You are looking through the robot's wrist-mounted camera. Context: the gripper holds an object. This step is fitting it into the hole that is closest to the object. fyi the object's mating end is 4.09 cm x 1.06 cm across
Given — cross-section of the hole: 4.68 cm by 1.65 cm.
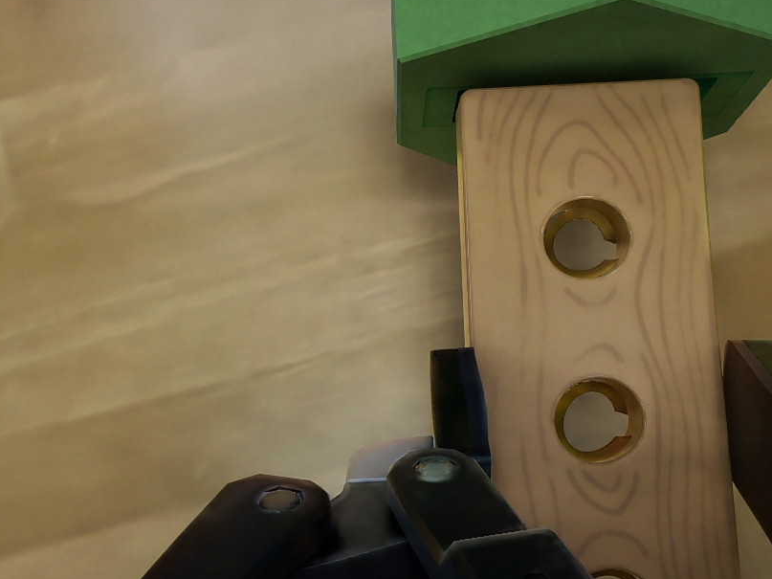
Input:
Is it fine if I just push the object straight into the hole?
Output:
No. Move the object 11.6 mm to the far side. Then push it straight in.
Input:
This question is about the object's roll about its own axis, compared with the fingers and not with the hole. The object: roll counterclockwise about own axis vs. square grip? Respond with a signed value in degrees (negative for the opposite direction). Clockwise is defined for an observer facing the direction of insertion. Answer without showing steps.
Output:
0
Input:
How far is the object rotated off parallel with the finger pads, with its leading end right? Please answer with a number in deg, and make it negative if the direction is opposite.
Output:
0
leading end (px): x=572, y=87
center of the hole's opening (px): x=580, y=100
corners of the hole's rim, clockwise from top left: x=457, y=87, x=718, y=77, x=693, y=113, x=452, y=122
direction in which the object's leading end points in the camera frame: [-0.04, -0.99, 0.17]
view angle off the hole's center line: 68°
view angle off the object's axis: 67°
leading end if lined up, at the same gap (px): x=581, y=111
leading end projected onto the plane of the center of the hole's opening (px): x=572, y=76
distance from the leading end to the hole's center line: 11.7 mm
